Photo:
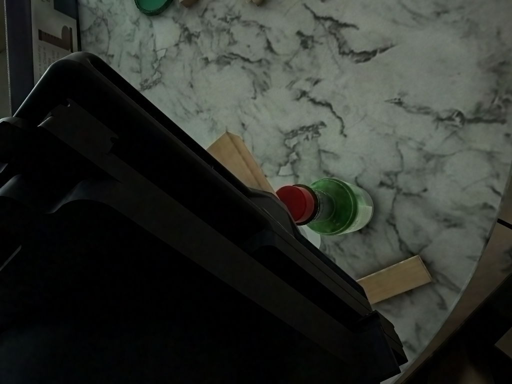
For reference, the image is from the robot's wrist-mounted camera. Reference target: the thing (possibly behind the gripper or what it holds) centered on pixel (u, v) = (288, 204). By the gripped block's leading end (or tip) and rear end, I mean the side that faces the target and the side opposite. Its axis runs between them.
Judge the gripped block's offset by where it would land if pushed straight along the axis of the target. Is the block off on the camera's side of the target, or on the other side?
the other side
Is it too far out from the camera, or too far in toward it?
Too far out from the camera, 7.8 mm.
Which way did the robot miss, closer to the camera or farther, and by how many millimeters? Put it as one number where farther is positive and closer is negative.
+7.8 mm
